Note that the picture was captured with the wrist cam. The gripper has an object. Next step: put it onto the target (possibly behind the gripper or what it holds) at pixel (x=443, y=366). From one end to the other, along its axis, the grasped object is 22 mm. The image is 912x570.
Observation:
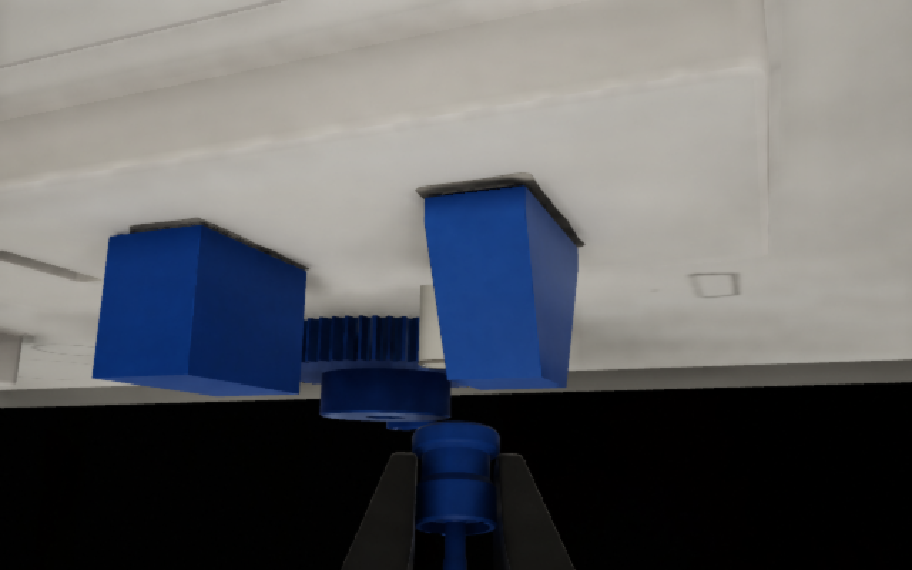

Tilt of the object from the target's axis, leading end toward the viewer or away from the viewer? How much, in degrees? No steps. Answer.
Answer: Away, 15°
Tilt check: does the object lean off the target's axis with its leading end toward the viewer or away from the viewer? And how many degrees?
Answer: Away, 15°
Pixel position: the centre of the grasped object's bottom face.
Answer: (456, 434)
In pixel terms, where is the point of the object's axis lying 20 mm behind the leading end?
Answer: (454, 560)
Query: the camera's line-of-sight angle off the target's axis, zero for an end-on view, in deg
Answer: 82°
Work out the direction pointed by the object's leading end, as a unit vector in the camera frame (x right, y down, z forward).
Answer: [0.01, -0.87, 0.48]
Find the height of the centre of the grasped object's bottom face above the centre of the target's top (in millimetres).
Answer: 10.9 mm
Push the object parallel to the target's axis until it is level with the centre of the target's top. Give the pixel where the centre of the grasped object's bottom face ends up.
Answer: (457, 368)
